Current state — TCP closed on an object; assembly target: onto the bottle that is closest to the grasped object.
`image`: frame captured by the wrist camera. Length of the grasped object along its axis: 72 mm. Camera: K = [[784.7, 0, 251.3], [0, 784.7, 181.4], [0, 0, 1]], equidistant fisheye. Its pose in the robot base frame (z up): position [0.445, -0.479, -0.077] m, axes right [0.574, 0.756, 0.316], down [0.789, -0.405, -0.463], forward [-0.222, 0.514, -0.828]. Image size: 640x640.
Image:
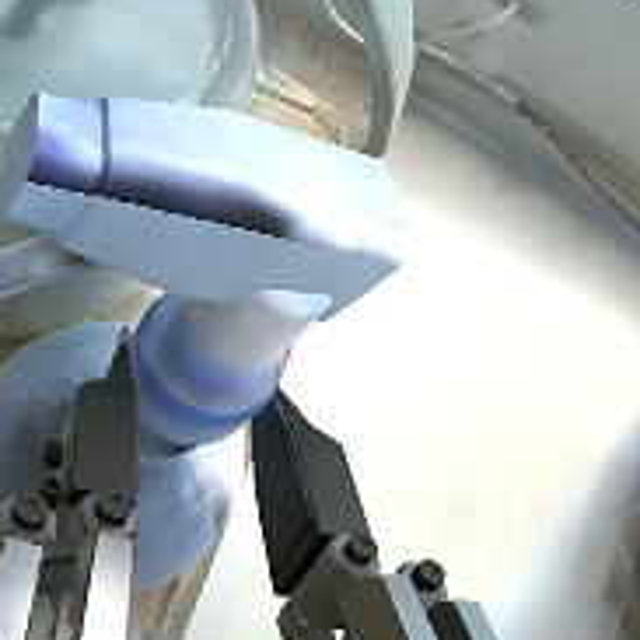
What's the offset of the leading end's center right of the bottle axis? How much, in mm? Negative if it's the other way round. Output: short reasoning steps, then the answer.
Leading end at [187, 378], bottle at [160, 404]
Gap along the axis ≈ 5.3 mm
Pushed straight on, it lands at [182, 384]
Its miss has a component of 21.7 px right
Scale that way ≈ 4.25 px/mm
Offset = 21.7 / 4.25 = 5.1 mm
So: 5.1
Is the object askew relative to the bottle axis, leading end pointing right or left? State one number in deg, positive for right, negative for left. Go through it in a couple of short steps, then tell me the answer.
Leading end at [187, 378]
50 mm back along its center line: [284, 262]
If it were straight, that would be at [259, 307]
The difference has a component of 27.6 px right
At about 5.47 px/mm, that's 27.6 / 5.47 = 5.0 mm
Its back end leans asin(5.0 / 50) = 6° that way, so its leading end points left
So: -6
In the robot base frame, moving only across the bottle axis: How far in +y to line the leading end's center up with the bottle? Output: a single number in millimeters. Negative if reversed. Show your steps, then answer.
Move right ≈ -5.1 mm, along [0.60, 0.80, 0.00]
Move down in the image ≈ 5.3 mm, along [0.80, -0.60, 0.00]
y: -5.1 × 0.8 + 5.3 × -0.6 = -7.3 mm
So: -7.3
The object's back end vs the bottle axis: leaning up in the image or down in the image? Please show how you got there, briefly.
Leading end at [187, 378]
50 mm back along its center line: [284, 262]
If it were straight, that would be at [259, 307]
The difference has a component of 50.6 px up in the image
At about 5.35 px/mm, that's 50.6 / 5.35 = 9.5 mm
Its back end leans asin(9.5 / 50) = 11° that way, so its leading end points down in the image
So: up
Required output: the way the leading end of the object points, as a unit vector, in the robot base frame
[0.09, -0.19, -0.98]
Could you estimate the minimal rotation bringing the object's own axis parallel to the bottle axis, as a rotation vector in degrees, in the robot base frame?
[11, 5, 0]
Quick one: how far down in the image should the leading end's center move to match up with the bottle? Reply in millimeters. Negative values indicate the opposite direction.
5.3
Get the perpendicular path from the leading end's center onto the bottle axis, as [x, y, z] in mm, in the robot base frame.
[1.2, -7.3, 0.0]
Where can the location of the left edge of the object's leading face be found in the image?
[118, 368]
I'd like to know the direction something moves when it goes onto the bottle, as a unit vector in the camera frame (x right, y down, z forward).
[-0.32, 0.46, 0.83]
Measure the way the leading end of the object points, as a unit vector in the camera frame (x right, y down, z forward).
[-0.40, 0.60, 0.69]
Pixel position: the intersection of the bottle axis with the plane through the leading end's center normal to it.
[165, 399]
